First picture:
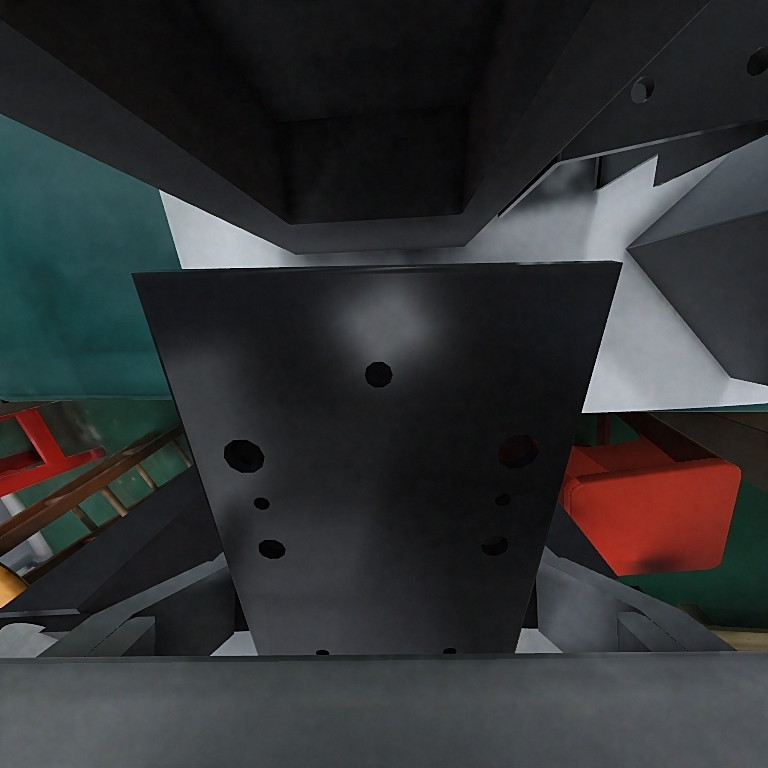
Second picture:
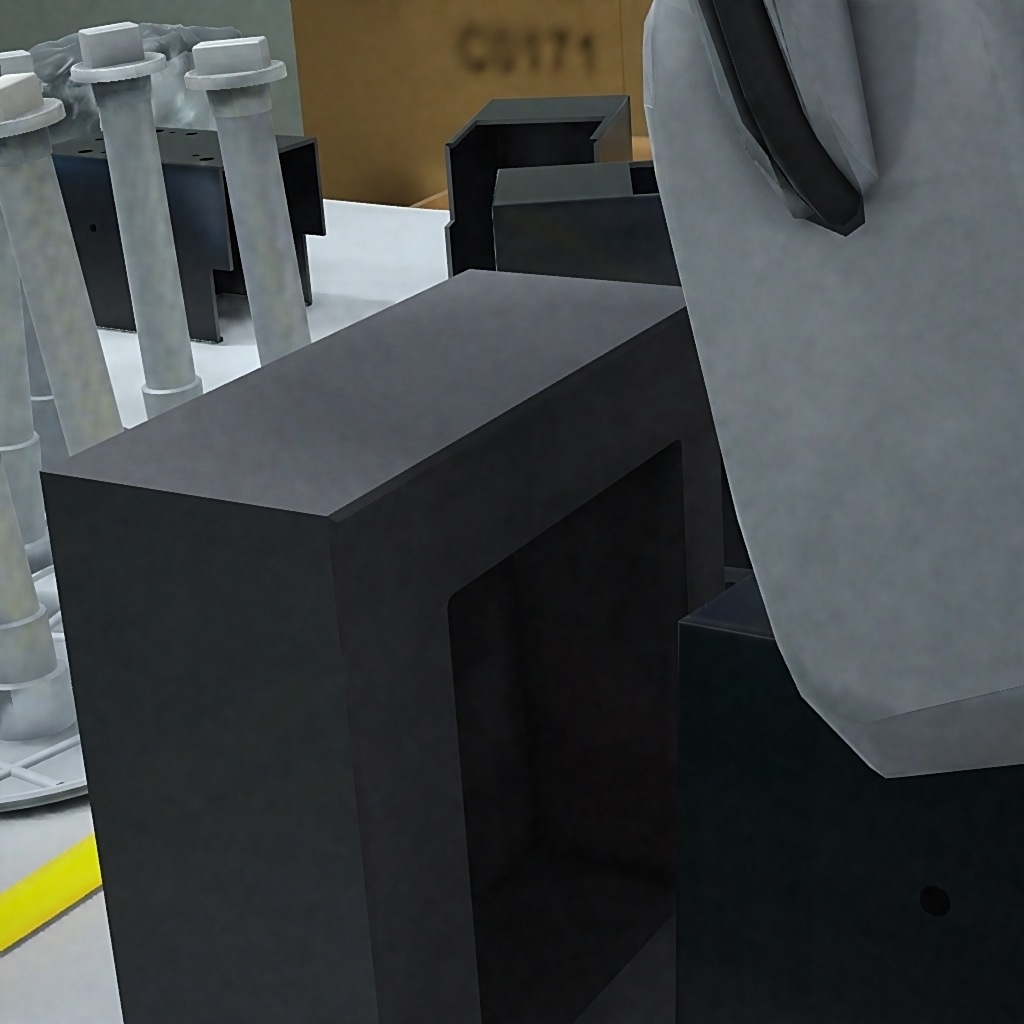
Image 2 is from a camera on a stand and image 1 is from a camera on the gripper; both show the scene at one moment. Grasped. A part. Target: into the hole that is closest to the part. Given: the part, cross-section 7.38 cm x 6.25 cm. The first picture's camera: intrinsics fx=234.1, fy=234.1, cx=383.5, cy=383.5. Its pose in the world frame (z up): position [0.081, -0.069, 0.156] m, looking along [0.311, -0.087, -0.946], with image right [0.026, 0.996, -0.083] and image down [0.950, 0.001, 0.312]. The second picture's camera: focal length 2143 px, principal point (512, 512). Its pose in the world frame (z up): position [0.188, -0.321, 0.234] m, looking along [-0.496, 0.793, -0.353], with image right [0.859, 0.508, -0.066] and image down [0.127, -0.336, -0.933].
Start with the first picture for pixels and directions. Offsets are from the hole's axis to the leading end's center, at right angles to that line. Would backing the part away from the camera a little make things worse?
Yes
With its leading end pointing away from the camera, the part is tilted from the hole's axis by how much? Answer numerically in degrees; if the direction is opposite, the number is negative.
0
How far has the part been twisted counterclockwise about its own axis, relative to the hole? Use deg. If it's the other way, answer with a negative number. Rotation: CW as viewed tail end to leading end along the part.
-5
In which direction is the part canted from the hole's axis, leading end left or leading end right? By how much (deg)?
0°
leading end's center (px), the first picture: (379, 286)
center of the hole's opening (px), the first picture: (350, 159)
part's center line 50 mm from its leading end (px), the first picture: (383, 445)
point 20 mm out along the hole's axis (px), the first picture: (356, 258)
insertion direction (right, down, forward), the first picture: [-0.03, -0.95, -0.31]
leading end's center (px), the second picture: (773, 799)
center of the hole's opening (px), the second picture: (589, 761)
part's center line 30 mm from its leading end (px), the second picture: (979, 845)
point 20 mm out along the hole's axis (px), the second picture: (714, 787)
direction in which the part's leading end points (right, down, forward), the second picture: [-0.86, -0.14, 0.50]
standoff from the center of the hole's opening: 26.4 mm
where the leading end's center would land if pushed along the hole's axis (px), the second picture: (608, 764)
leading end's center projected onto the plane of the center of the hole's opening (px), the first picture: (376, 165)
